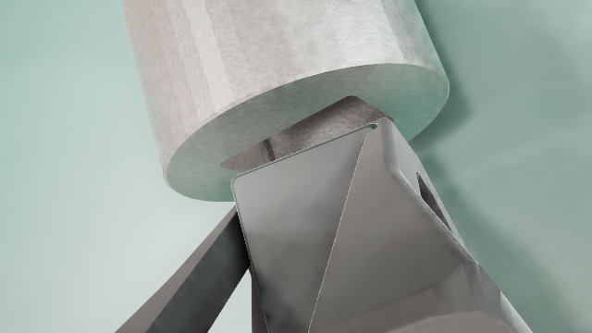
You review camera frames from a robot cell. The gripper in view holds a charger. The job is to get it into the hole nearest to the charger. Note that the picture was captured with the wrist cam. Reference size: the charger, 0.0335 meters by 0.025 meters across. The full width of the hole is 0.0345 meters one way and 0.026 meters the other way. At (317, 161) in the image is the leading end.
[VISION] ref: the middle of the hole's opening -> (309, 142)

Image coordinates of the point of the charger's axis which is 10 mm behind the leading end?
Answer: (330, 204)
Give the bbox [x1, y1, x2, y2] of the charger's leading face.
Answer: [225, 117, 399, 198]
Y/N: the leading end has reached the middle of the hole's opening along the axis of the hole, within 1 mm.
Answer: no
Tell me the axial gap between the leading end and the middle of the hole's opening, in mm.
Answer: 6 mm
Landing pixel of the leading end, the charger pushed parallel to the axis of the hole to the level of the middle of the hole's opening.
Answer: (309, 138)
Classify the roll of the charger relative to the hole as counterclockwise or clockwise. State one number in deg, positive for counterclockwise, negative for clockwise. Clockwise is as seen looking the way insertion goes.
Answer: -10
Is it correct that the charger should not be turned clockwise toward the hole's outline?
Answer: Yes
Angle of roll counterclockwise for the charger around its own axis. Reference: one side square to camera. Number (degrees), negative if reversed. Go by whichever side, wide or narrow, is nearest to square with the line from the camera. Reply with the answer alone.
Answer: 13
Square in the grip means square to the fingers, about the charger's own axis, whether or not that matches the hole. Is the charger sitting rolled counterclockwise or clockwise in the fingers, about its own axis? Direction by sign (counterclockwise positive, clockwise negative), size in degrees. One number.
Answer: -10
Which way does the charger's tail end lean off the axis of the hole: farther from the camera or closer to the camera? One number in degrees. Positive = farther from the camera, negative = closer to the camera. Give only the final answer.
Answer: 0
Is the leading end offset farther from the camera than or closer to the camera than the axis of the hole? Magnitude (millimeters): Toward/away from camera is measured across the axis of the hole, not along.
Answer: closer, 3 mm
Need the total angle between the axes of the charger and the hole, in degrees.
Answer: 2 deg
